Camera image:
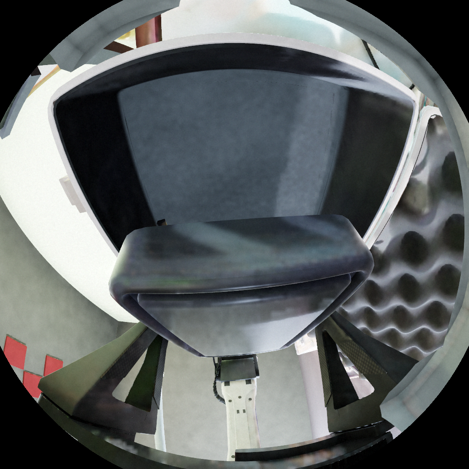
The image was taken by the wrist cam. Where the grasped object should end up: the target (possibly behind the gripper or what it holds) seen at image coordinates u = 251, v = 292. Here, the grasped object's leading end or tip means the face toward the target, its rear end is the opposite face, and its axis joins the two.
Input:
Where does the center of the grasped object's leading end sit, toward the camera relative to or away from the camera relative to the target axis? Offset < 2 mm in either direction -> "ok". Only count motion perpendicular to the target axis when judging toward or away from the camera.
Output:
Toward
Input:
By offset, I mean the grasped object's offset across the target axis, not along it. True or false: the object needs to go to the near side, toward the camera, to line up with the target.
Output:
False
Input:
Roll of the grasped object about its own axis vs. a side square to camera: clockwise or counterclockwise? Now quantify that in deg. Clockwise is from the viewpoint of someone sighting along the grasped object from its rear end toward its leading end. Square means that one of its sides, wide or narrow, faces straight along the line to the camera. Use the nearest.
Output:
3 degrees clockwise
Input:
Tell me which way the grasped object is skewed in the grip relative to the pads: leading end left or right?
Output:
Left
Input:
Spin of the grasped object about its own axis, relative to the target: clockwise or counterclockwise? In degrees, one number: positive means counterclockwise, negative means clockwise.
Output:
-1
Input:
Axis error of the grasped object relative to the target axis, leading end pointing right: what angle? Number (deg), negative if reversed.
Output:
0
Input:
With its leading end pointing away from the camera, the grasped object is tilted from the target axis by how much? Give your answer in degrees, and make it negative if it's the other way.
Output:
1
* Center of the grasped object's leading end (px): (241, 311)
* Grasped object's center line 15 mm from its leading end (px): (243, 334)
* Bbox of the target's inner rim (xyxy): [52, 103, 415, 336]
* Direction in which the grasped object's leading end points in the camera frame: [-0.09, -0.70, 0.71]
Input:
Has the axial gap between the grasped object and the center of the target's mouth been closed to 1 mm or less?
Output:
No
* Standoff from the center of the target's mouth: 15.9 mm
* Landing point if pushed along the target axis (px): (238, 288)
